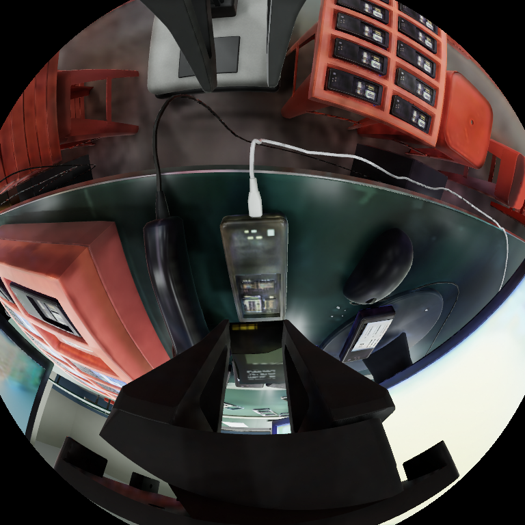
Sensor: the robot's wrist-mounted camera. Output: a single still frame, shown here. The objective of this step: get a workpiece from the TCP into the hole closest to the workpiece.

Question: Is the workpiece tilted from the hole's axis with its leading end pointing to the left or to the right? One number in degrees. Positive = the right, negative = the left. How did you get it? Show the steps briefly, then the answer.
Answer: Leading end at [258, 351]
10 mm back along its center line: [258, 362]
If it were straight, that would be at [258, 364]
The difference has a component of 0.1 px to the left
At about 1.6 px/mm, that's 0.1 / 1.6 = 0.1 mm
Its back end leans asin(0.1 / 10) = 1° that way, so its leading end points to the right
So: 1

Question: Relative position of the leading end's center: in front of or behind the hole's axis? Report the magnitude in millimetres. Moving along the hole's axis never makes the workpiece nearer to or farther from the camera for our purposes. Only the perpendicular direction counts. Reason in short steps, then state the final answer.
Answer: Leading end at [258, 351], hole at [259, 298]
Gap along the axis ≈ 57.2 mm
Pushed straight in, it lands at [258, 290]
Its miss has a component of 7.7 px toward the viewer
Scale that way ≈ 0.8 px/mm
Offset = 7.7 / 0.8 = 9.6 mm
So: 9.6 mm in front

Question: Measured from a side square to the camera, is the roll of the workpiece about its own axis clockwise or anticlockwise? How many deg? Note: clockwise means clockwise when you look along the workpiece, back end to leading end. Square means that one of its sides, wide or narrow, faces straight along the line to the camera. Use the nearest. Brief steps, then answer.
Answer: Across its leading end, its midline runs from [233, 351] to [284, 349]
Square to the camera, that would run from [232, 350] to [284, 351]
So it's rolled about 5° anticlockwise
So: 5° anticlockwise

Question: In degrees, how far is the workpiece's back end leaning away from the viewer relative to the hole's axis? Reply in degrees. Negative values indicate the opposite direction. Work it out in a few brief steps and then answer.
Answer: Leading end at [258, 351]
10 mm back along its center line: [258, 362]
If it were straight, that would be at [258, 364]
The difference has a component of 1.6 px toward the viewer
At about 0.63 px/mm, that's 1.6 / 0.63 = 2.5 mm
Its back end leans asin(2.5 / 10) = 14° that way, so its leading end points away from the viewer
So: -14

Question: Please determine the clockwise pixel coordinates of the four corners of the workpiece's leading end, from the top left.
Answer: [226, 321], [284, 319], [284, 372], [238, 374]

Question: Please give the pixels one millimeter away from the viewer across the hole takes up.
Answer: 0.8

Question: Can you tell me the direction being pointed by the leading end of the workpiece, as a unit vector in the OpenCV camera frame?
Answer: [-0.01, -0.38, 0.92]

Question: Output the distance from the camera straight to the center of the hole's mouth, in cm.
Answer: 17.9 cm

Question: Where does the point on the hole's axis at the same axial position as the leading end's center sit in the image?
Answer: [259, 357]
